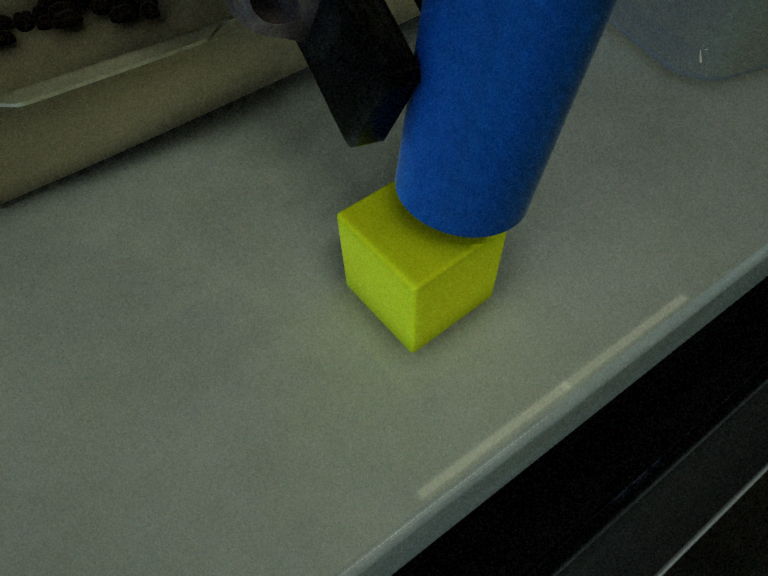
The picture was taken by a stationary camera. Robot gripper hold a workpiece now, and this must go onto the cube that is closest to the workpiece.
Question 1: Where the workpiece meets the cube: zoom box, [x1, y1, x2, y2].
[230, 0, 700, 470]
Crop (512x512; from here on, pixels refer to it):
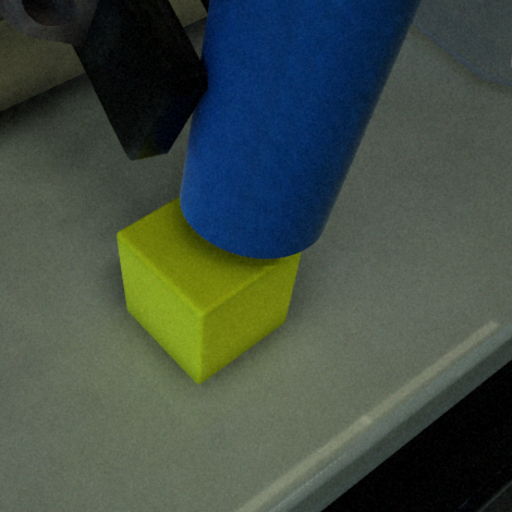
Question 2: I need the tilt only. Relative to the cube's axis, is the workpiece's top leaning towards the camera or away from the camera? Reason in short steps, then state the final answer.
If it were straight, the workpiece would be seen about 46° from end-on
It's seen about 51° from end-on
Its top leans 51 - 46 = 5° away from the camera, so its leading end points towards the camera
Final answer: Away
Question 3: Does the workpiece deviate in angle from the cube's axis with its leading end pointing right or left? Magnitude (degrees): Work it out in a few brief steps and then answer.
Leading end at (252, 206)
30 mm back along its center line: (290, 65)
If it were straight, that would be at (270, 70)
The difference has a component of 19.9 px right
At about 6.25 px/mm, that's 19.9 / 6.25 = 3.2 mm
Its top leans asin(3.2 / 30) = 6° that way, so its leading end points left
Final answer: Left, 6°
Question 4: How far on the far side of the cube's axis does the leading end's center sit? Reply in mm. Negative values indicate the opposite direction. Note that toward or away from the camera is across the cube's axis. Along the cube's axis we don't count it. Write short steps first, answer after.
Leading end at (252, 206), cube at (208, 237)
Gap along the axis ≈ 4.9 mm
Pushed straight on, it lands at (250, 223)
Its miss has a component of 17.0 px away from the camera
Scale that way ≈ 3.51 px/mm
Offset = 17.0 / 3.51 = 4.8 mm
Final answer: 4.8
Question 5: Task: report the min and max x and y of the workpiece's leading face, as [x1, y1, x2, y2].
[179, 160, 325, 260]
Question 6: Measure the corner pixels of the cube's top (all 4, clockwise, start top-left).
(113, 231), (215, 172), (306, 244), (200, 316)
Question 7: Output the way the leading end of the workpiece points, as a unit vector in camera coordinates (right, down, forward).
[-0.09, 0.62, 0.78]
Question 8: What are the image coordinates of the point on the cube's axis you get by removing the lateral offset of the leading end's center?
(209, 220)
